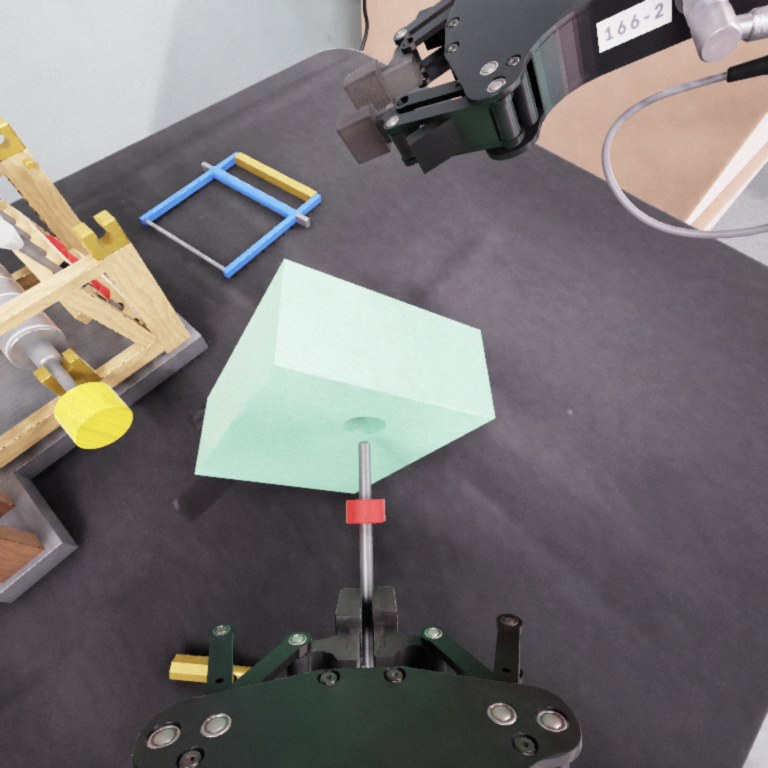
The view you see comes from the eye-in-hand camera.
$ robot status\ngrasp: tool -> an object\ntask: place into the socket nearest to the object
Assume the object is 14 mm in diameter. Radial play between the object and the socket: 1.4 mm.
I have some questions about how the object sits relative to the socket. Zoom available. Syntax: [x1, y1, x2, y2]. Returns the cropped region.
[230, 390, 450, 610]
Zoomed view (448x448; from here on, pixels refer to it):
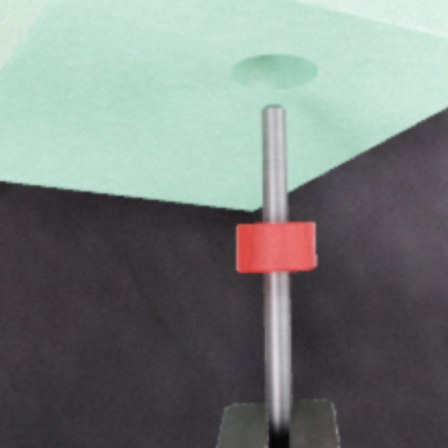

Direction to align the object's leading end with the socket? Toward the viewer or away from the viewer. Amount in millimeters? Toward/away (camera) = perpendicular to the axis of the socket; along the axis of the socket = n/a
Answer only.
away, 2.7 mm

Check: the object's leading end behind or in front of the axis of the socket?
in front

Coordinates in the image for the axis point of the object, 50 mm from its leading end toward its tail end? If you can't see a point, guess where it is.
(278, 399)

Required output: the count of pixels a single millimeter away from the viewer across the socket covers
2.1

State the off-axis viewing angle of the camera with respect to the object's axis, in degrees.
83°

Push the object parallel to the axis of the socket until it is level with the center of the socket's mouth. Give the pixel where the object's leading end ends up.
(272, 67)

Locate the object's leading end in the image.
(273, 105)

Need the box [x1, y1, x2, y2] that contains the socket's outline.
[230, 54, 318, 89]

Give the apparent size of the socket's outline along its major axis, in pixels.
89 px

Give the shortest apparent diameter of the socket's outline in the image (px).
35 px

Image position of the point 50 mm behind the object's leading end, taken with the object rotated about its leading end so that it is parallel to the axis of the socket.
(278, 403)

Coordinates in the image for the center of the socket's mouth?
(274, 72)

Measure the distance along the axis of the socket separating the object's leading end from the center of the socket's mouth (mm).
7.6 mm

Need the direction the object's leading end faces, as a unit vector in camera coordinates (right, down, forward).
[-0.03, -0.97, 0.25]

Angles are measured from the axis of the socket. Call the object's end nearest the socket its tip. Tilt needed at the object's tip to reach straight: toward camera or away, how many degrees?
Away, 14°

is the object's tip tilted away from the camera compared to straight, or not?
no

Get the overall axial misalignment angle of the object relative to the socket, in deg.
14°
